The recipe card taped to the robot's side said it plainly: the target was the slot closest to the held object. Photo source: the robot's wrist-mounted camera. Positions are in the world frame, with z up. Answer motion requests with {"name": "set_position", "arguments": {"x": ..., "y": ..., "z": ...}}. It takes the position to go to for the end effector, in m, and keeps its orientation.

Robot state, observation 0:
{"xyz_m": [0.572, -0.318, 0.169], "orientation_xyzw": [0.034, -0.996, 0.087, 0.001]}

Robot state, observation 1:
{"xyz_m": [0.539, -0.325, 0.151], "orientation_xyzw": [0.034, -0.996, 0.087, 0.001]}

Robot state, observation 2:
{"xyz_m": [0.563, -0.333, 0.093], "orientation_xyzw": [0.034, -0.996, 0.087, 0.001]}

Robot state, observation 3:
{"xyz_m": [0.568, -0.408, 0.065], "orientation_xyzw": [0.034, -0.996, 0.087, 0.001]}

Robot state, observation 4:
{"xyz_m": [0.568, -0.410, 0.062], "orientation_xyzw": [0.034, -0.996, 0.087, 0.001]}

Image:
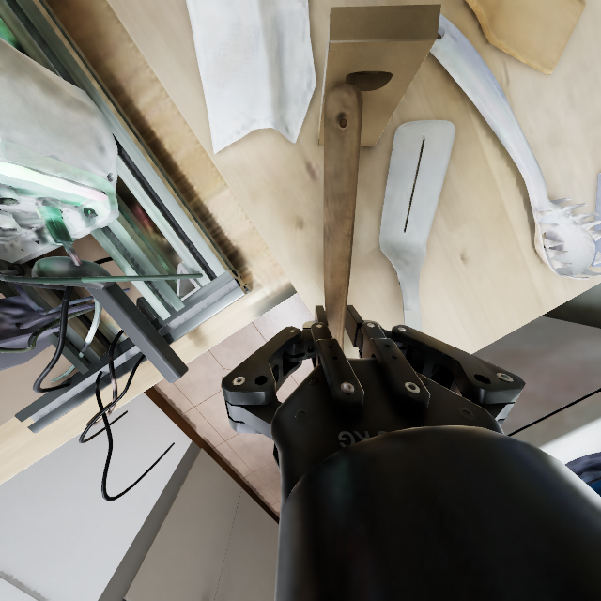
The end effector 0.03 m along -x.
{"name": "set_position", "arguments": {"x": 0.538, "y": -0.410, "z": 0.062}}
